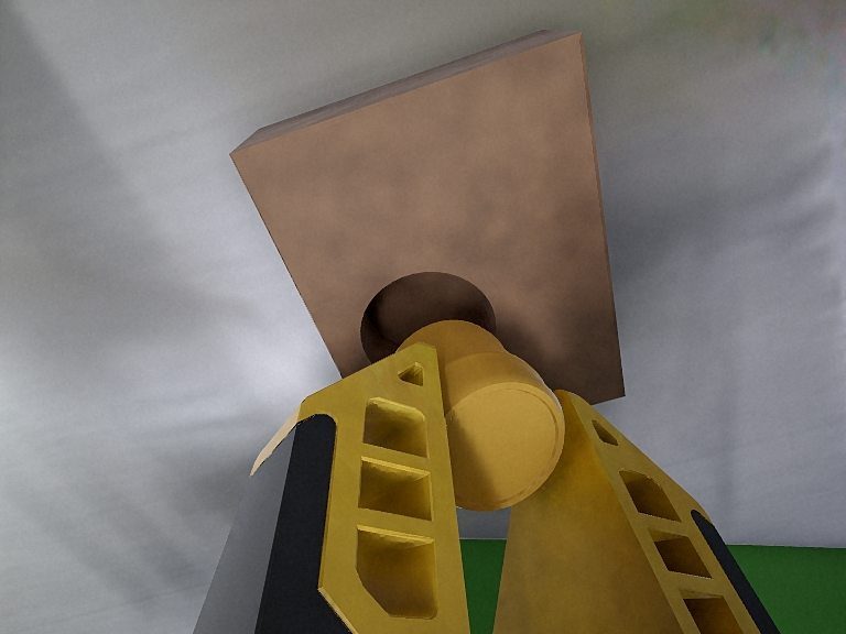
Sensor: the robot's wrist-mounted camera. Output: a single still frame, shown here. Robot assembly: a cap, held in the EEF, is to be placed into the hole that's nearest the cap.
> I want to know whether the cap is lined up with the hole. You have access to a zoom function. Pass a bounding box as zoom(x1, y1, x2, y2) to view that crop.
zoom(240, 200, 660, 620)
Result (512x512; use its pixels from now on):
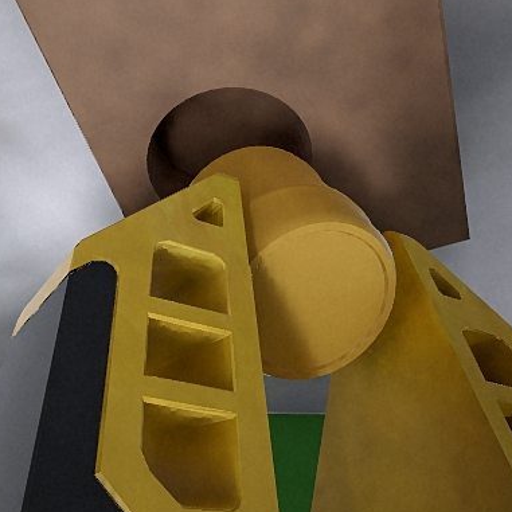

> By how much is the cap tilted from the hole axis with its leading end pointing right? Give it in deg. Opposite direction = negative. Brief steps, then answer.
Leading end at [252, 219]
30 mm back along its center line: [306, 291]
If it were straight, that would be at [271, 326]
The difference has a component of 39.8 px right
At about 5.78 px/mm, that's 39.8 / 5.78 = 6.9 mm
Its rear end leans asin(6.9 / 30) = 13° that way, so its leading end points left
=> -13

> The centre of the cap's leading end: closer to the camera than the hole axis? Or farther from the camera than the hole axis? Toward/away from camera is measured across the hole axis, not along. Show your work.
Leading end at [252, 219], hole at [230, 162]
Gap along the axis ≈ 10.0 mm
Pushed straight in, it lands at [247, 192]
Its miss has a component of 32.8 px farther from the camera
Scale that way ≈ 3.62 px/mm
Offset = 32.8 / 3.62 = 9.1 mm
=> farther

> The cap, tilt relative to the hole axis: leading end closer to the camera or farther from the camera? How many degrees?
11 degrees farther
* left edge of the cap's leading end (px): [177, 240]
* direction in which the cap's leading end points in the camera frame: [-0.26, -0.30, 0.92]
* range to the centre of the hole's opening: 13.5 cm
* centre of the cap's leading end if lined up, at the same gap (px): [233, 188]
